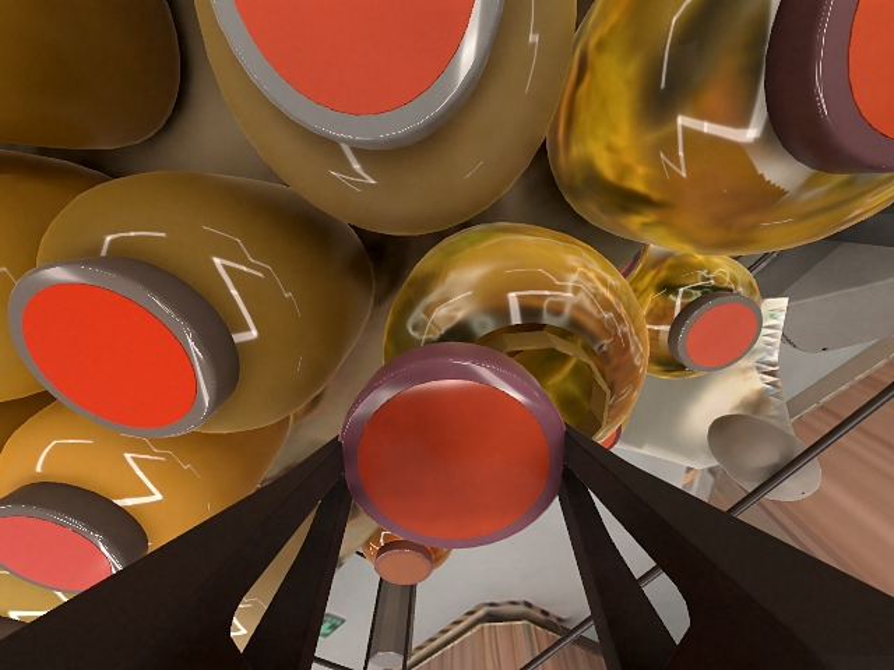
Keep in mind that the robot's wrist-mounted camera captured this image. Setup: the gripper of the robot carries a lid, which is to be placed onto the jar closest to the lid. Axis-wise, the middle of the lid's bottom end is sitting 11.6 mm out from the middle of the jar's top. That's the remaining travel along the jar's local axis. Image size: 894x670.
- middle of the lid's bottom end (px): [452, 437]
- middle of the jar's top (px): [529, 415]
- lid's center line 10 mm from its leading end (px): [453, 455]
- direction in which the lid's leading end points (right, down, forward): [0.01, -0.29, 0.96]
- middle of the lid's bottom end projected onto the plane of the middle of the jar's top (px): [452, 416]

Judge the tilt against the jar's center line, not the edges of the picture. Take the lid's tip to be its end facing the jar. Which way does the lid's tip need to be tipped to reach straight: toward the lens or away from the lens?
Toward the lens, by 7°.

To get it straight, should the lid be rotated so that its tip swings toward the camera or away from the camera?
Toward the camera
